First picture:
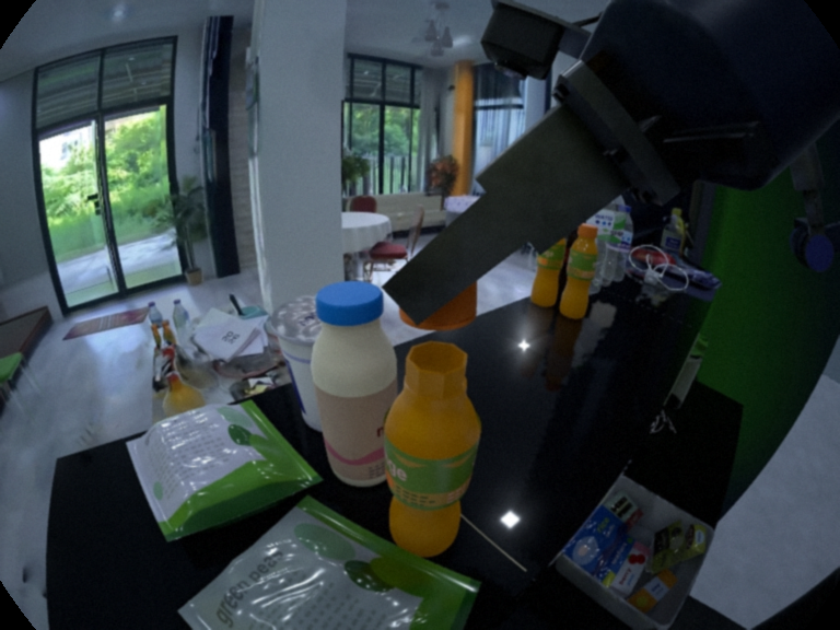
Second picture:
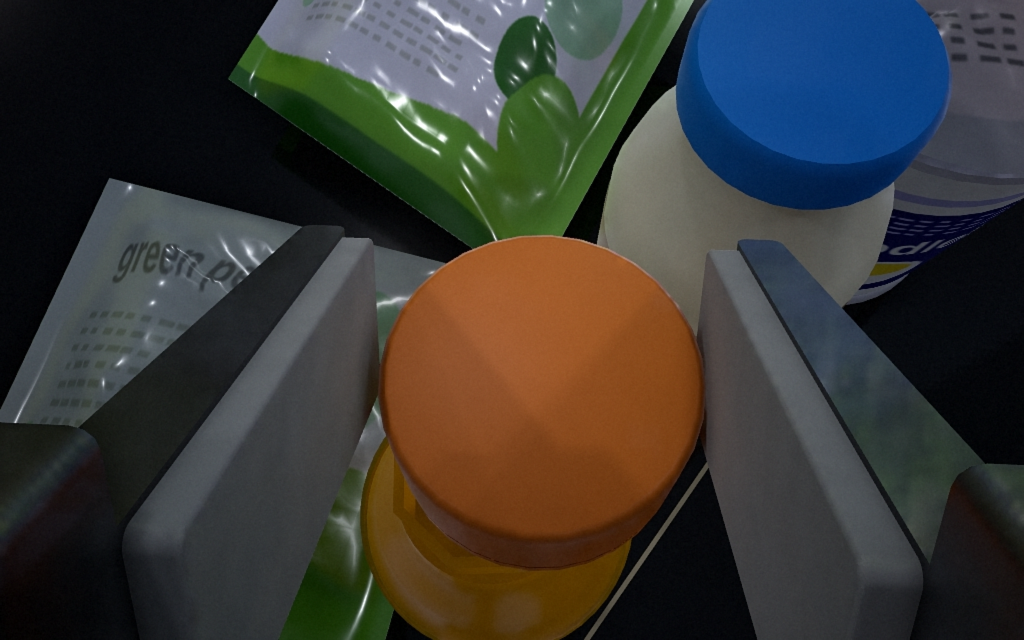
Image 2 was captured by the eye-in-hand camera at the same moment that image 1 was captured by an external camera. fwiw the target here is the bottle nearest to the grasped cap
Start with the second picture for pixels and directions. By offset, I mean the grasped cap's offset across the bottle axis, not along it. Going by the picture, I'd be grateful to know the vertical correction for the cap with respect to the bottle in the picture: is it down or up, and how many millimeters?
Down, 2.0 mm

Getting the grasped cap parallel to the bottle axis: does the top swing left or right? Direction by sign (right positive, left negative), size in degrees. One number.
0

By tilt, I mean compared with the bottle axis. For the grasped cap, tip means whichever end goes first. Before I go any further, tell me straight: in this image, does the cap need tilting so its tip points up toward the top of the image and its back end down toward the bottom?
Yes

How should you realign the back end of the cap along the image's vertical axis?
Tilt it down
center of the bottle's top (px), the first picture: [437, 356]
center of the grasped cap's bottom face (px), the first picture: [438, 313]
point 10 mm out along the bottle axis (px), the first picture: [438, 336]
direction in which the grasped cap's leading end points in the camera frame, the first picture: [0.03, 0.90, 0.42]
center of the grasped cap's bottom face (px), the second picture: [539, 426]
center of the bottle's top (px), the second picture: [487, 469]
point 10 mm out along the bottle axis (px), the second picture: [484, 455]
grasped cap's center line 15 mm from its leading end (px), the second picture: [541, 383]
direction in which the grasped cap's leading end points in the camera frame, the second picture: [0.02, 0.40, 0.92]
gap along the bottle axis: 16.9 mm
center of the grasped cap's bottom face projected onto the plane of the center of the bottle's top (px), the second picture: [537, 454]
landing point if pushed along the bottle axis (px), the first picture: [435, 348]
